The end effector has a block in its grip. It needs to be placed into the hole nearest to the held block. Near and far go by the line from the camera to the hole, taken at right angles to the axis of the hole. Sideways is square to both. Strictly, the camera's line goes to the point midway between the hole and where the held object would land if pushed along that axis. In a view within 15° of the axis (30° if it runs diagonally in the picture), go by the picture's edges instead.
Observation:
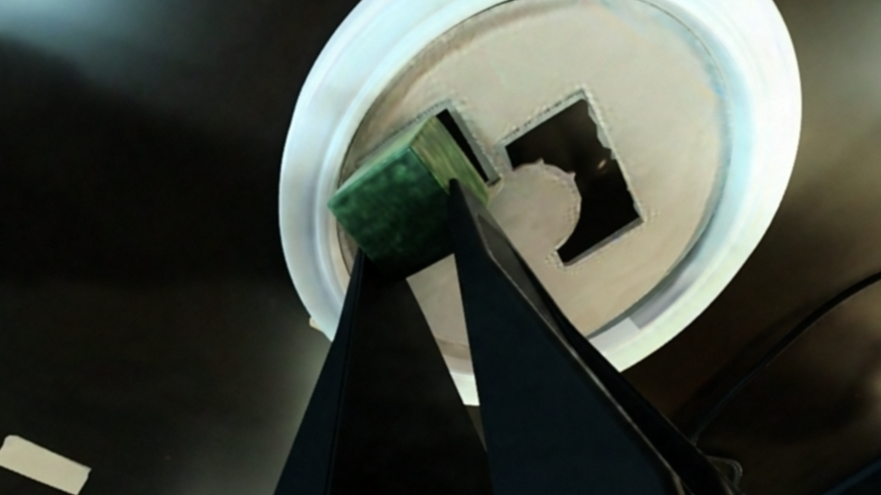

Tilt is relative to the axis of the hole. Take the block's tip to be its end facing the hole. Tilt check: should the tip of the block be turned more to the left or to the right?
left
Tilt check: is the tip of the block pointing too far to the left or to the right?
right
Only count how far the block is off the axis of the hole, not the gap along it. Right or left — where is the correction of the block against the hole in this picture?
Right
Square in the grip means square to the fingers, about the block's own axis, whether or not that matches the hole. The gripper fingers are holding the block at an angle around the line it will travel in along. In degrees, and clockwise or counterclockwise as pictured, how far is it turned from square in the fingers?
2 degrees, clockwise
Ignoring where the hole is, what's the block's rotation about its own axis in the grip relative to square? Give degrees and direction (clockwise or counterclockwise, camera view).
2° clockwise
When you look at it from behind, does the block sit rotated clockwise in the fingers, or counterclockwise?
clockwise
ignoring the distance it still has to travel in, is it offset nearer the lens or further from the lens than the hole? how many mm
nearer the lens, 3.1 mm
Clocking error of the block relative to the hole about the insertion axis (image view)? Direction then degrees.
CCW 4 deg
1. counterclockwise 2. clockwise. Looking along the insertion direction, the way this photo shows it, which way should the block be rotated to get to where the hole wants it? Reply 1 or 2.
2
